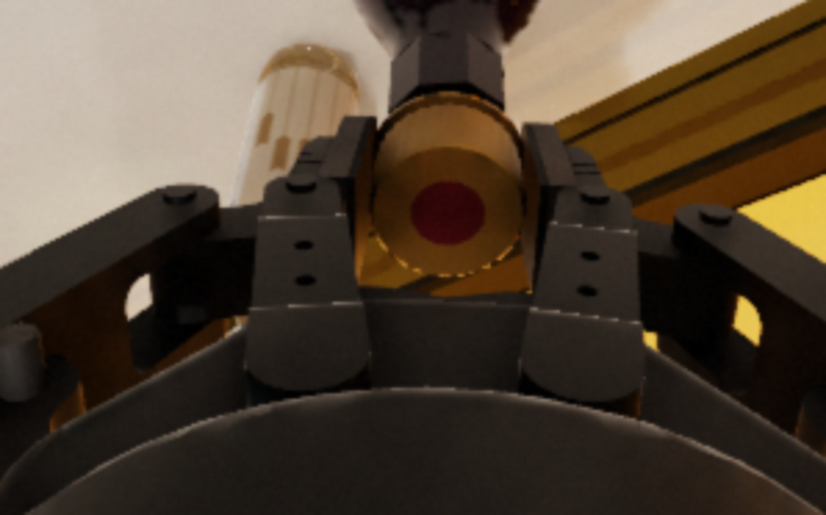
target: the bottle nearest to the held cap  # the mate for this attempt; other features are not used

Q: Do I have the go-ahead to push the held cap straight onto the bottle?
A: Not yet. Tilt the held cap's rear end 19.6° farther from the camera, pivoting on its leading end. Shift the held cap 3.9 mm closer to the camera. Then push it straight on.
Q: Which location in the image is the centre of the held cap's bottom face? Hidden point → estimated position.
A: (447,165)
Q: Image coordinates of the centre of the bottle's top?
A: (448,126)
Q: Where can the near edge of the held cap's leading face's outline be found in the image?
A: (447,91)
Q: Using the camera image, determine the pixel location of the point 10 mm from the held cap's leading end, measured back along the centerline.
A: (447,188)
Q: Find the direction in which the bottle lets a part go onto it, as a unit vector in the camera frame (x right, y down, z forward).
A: [0.00, -0.72, 0.69]
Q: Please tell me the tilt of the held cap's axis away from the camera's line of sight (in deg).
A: 27.3
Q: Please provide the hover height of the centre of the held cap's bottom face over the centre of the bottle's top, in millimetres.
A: 7.6
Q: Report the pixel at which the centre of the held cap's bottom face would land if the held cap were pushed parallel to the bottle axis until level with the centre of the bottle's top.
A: (447,139)
